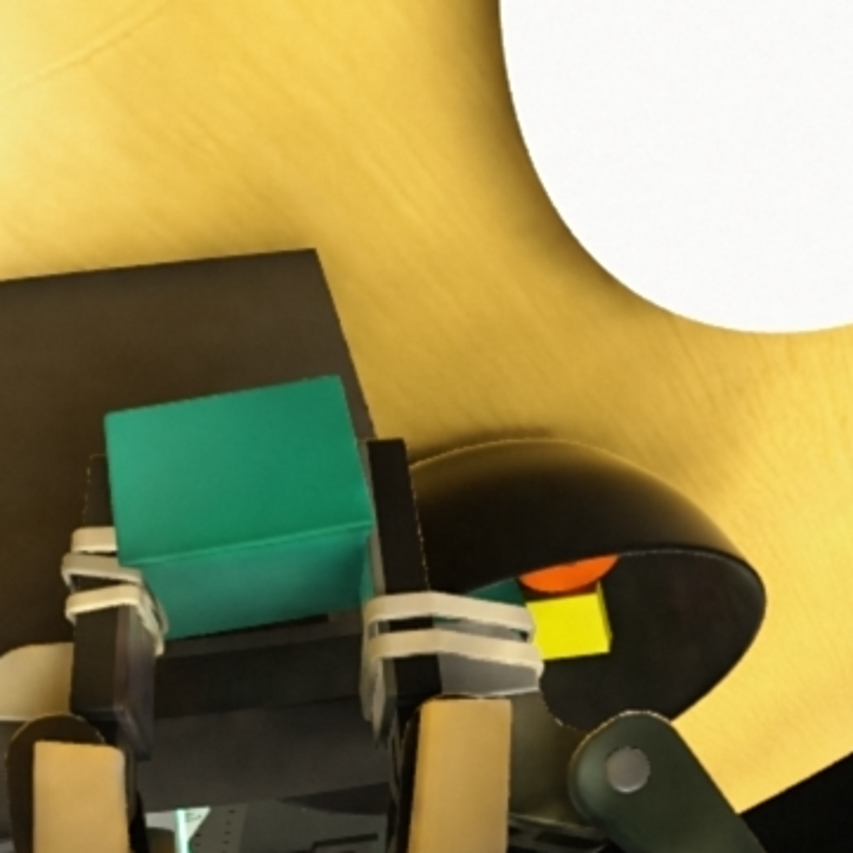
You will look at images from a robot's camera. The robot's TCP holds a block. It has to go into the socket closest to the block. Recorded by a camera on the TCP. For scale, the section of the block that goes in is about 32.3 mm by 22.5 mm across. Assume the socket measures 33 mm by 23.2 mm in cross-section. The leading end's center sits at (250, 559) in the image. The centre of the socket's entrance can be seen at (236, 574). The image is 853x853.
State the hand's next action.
Tilt the block's back end 3° right and 15° farther from the camera, pivoting on its leading end. Move the block 2.3 mm left and 2.0 mm farther from the camera. Then push it straight in.
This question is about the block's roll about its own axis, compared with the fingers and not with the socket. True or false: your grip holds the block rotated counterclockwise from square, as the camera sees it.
True
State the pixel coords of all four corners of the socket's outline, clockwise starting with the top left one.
(134, 530), (321, 509), (347, 619), (142, 644)
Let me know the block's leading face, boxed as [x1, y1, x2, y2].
[143, 480, 363, 641]
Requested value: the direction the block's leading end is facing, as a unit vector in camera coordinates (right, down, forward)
[0.08, 0.55, 0.83]
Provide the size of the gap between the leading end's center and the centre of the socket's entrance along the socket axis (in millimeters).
6.9
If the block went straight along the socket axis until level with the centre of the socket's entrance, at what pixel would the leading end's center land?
(250, 583)
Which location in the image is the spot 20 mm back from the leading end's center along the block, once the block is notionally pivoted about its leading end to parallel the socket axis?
(247, 479)
